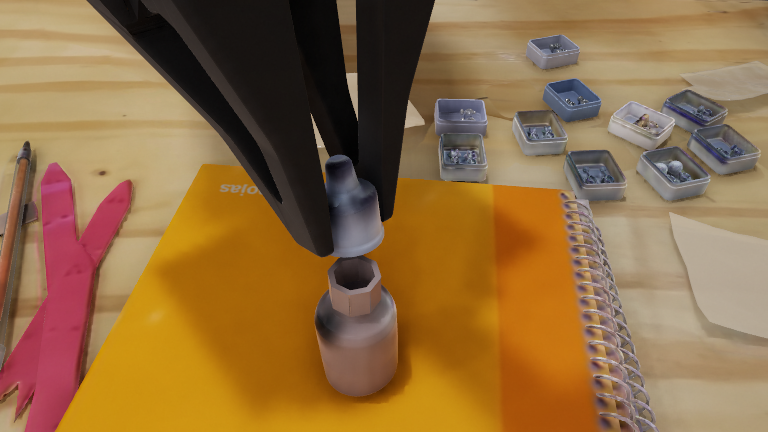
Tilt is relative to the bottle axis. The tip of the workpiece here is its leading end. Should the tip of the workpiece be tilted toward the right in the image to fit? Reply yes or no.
no
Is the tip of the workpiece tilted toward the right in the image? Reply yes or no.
yes
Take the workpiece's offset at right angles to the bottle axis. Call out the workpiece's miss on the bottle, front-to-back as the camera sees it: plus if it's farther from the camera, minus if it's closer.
+10.5 mm
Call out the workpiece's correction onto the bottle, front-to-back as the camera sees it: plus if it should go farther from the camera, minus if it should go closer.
-10.5 mm
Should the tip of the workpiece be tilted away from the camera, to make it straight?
Yes
